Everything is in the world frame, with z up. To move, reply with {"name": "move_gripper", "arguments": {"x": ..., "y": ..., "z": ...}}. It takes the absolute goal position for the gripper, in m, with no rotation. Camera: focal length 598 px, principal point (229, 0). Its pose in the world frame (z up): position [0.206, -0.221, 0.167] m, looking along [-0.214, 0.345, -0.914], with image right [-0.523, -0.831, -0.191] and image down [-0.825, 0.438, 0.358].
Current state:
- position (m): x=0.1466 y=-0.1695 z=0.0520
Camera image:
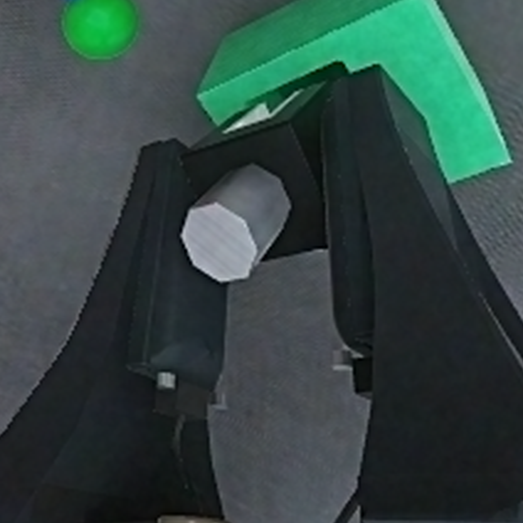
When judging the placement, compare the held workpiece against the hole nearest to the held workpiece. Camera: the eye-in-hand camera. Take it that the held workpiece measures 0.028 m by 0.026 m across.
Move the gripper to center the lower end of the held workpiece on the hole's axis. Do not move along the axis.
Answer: {"name": "move_gripper", "arguments": {"x": 0.1457, "y": -0.1720, "z": 0.0520}}
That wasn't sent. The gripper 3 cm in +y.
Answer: {"name": "move_gripper", "arguments": {"x": 0.1466, "y": -0.1395, "z": 0.0520}}
